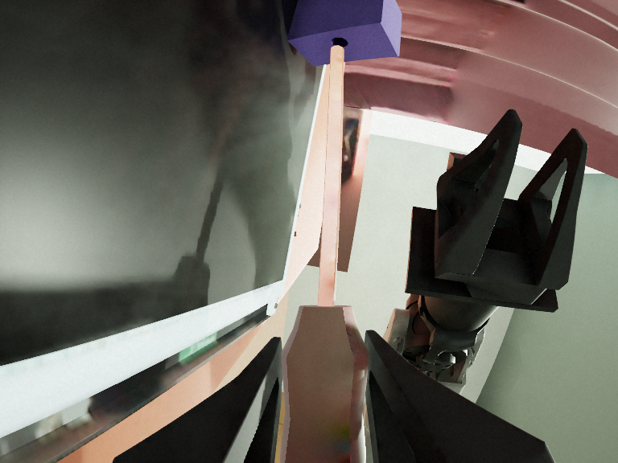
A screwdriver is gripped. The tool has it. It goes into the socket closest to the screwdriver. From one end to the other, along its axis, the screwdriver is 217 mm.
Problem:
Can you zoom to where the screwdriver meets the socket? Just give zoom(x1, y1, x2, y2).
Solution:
zoom(290, 10, 390, 110)
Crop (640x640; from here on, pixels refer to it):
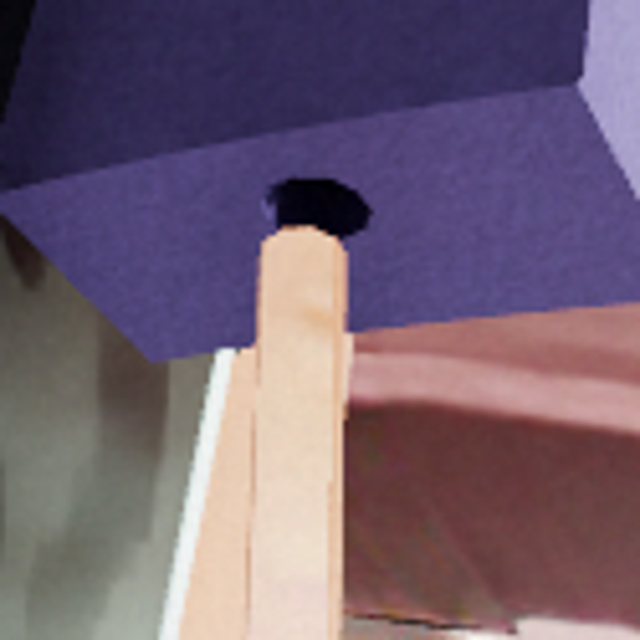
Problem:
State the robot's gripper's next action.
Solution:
Swing the screwdriver's back end 8° left and 9° away from the camera, pivoting on its leading end. Move the screwdriver 3.5 mm away from the camera. Then slide it straight in.
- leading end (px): (302, 254)
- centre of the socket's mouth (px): (315, 209)
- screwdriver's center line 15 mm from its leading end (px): (304, 411)
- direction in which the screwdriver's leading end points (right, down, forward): [0.04, -0.98, 0.18]
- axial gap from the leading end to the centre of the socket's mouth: 7.0 mm
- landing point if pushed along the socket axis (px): (315, 180)
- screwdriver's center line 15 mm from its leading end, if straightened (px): (270, 427)
